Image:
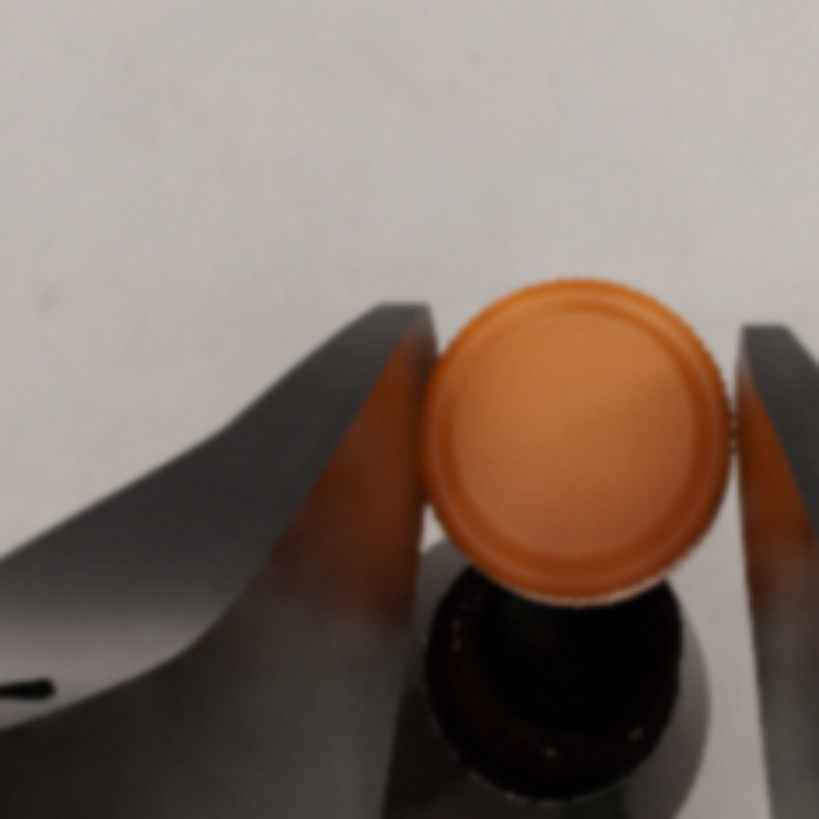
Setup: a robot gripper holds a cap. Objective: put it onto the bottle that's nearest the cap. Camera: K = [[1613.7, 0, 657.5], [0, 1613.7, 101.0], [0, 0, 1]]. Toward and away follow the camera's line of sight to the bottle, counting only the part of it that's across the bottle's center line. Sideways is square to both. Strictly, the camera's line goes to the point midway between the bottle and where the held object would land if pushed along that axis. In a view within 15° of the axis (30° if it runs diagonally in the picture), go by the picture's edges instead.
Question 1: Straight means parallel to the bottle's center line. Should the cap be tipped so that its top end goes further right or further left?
right

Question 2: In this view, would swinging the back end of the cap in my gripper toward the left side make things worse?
Yes

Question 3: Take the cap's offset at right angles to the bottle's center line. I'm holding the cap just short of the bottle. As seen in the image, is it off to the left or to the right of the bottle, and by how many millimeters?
To the left, 8.0 mm

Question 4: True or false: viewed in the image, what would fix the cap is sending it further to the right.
True

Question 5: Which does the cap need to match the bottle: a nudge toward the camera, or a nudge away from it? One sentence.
It needs a nudge toward the camera.

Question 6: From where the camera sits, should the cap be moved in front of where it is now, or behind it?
in front

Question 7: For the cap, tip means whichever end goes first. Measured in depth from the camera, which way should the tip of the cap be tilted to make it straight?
Toward the camera
